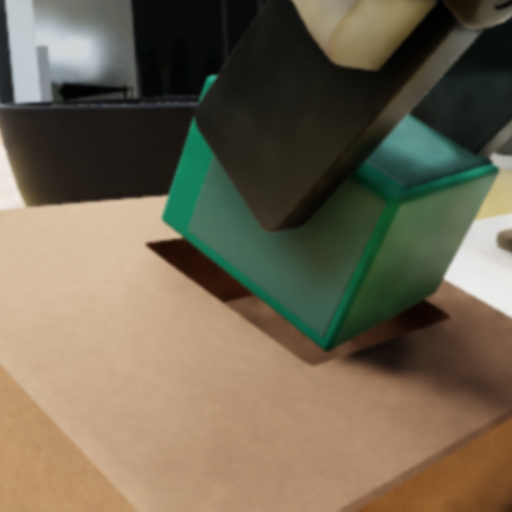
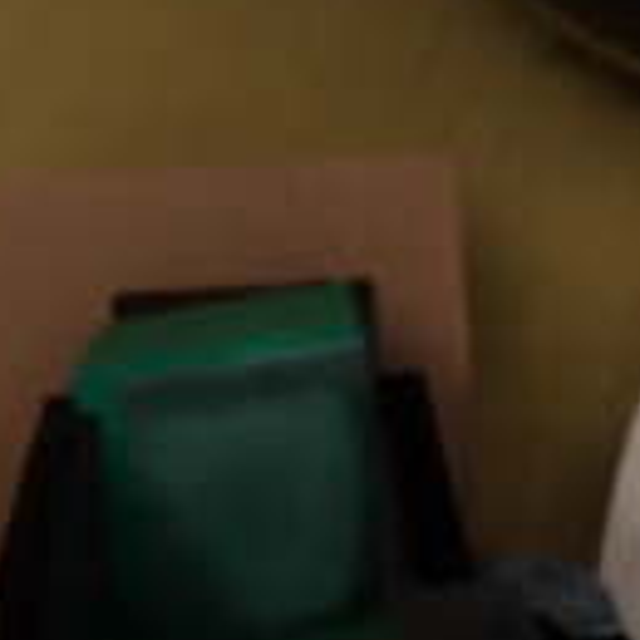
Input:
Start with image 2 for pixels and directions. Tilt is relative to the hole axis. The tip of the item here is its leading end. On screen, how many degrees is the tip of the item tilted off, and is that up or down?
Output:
9°, up
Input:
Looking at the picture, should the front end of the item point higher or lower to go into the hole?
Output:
lower
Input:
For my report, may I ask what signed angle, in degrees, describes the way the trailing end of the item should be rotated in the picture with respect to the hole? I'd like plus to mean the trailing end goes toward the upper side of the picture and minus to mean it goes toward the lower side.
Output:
+9°
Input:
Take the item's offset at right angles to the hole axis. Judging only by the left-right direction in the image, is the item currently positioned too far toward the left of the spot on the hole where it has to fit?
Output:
Yes
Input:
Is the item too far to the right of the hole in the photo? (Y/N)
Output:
N
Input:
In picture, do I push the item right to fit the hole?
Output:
Yes
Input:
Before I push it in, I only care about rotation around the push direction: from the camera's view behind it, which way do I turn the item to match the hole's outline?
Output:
Clockwise
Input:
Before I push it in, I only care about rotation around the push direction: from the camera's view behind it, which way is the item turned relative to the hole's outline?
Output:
Counterclockwise
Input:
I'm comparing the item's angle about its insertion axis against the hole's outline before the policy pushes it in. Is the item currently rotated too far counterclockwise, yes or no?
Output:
Yes.
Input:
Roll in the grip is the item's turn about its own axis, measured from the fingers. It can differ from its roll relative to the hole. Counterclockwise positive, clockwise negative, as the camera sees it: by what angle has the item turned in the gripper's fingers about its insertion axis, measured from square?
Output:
5°
